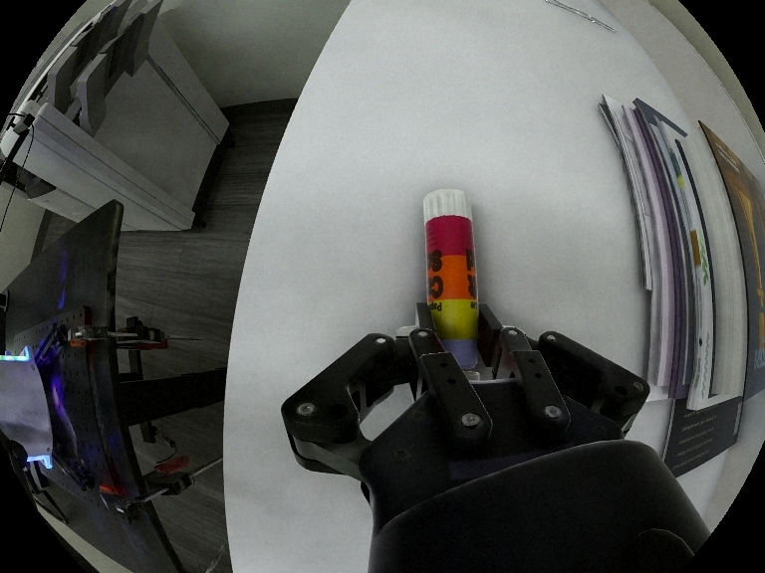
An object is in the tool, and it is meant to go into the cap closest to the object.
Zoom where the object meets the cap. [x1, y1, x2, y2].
[300, 170, 520, 390]
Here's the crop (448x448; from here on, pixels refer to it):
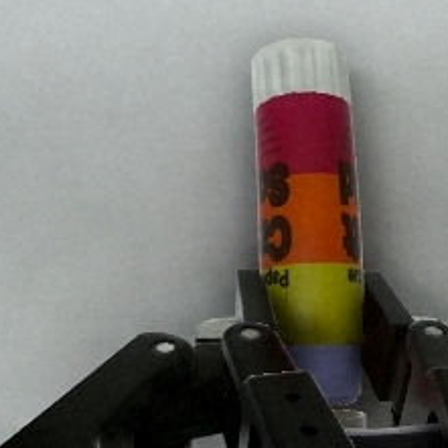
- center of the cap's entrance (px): (313, 414)
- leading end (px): (312, 402)
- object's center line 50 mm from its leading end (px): (309, 224)
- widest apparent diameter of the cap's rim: 98 px
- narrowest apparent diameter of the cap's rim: 11 px
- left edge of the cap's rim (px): (263, 415)
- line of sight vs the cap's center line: 83°
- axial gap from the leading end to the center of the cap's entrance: 3 mm
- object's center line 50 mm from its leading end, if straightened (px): (309, 224)
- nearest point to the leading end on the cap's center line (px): (313, 403)
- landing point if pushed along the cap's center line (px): (312, 414)

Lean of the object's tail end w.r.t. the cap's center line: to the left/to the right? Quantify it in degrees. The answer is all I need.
0°

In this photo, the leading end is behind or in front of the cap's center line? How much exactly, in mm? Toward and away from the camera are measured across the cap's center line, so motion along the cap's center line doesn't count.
Can't tell exactly from this view: probably between 1 mm in front and 19 mm behind. I'd look again from closer, or from another side.
